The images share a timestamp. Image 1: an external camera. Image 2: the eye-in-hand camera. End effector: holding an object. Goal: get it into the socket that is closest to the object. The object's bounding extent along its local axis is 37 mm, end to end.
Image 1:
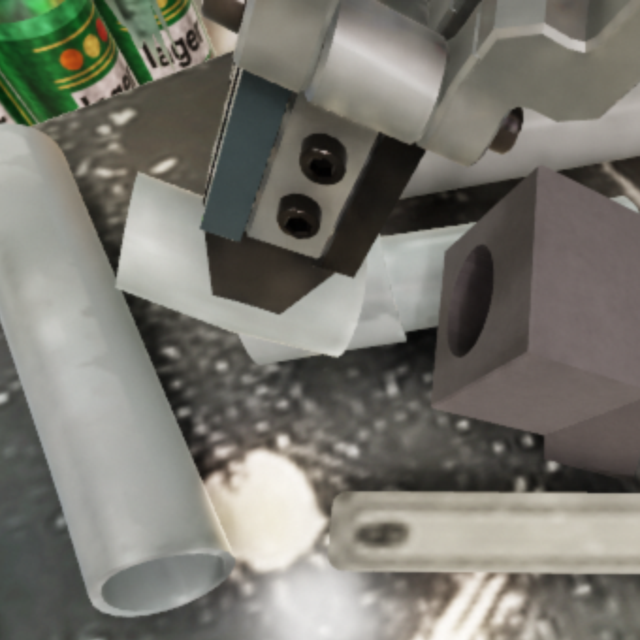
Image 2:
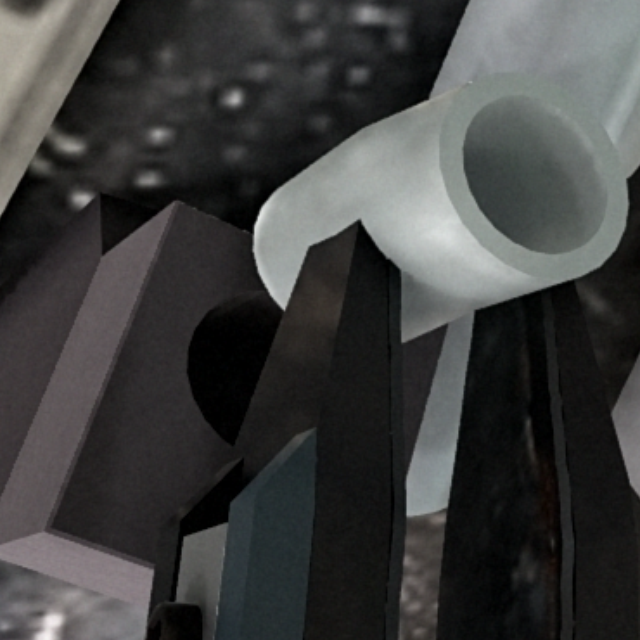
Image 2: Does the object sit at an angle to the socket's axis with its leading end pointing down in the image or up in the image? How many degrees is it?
1° up

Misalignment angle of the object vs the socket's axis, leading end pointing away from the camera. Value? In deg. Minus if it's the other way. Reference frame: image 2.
+1
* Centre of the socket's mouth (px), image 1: [469, 300]
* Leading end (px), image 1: [348, 302]
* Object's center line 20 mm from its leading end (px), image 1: [237, 266]
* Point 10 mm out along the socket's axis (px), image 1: [423, 285]
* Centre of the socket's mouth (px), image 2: [284, 378]
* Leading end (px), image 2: [349, 260]
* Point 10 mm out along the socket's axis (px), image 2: [321, 363]
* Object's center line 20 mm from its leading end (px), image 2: [442, 217]
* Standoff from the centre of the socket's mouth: 21.8 mm
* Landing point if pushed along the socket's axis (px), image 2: [268, 303]
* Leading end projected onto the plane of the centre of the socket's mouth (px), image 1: [450, 334]
